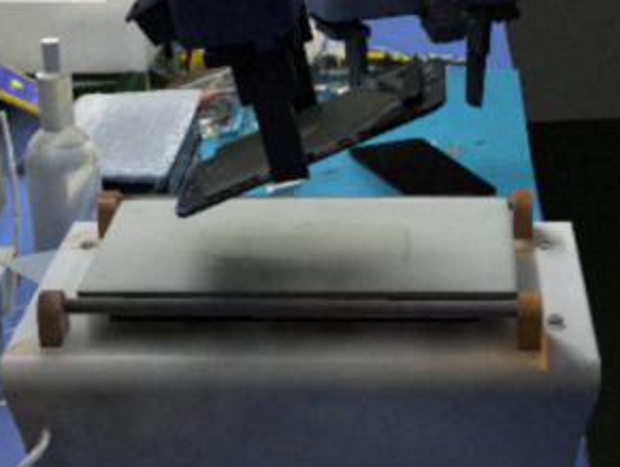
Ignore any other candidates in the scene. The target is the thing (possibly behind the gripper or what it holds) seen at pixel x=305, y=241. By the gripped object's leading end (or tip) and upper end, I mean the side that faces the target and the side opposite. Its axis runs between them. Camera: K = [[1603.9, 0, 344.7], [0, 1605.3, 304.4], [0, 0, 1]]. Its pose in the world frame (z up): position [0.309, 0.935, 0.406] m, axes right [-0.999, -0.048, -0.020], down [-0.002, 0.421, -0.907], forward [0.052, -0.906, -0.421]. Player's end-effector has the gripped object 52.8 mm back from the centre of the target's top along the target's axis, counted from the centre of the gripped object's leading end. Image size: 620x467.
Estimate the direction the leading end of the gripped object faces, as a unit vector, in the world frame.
[-0.41, -0.05, -0.91]
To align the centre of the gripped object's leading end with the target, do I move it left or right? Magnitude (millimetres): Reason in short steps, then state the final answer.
Leading end at [312, 141], target at [305, 241]
Gap along the axis ≈ 52.8 mm
Pushed straight on, it lands at [315, 250]
Its miss has a component of 9.9 px right
Scale that way ≈ 2.16 px/mm
Offset = 9.9 / 2.16 = 4.6 mm
Answer: Left, 4.6 mm
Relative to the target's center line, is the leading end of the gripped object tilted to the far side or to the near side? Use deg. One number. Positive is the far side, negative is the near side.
1
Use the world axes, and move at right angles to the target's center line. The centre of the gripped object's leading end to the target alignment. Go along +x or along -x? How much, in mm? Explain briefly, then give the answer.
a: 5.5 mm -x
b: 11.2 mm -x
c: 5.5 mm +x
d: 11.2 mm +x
Move right ≈ -4.6 mm, along [-1.00, -0.08, 0.00]
Move to the far side ≈ 11.1 mm, along [0.08, -1.00, 0.00]
x: -4.6 × -1.0 + 11.1 × 0.08 = 5.5 mm
Answer: c
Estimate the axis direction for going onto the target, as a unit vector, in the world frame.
[0.00, 0.00, -1.00]
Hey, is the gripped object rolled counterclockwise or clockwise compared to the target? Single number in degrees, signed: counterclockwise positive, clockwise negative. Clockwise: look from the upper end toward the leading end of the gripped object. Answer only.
-1
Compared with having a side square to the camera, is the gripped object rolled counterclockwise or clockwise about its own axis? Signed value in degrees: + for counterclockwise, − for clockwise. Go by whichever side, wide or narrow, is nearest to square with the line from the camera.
-13
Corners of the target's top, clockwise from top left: [120, 198], [509, 197], [521, 292], [75, 291]
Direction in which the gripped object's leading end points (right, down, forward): [0.43, 0.80, 0.41]
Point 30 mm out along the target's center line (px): [303, 180]
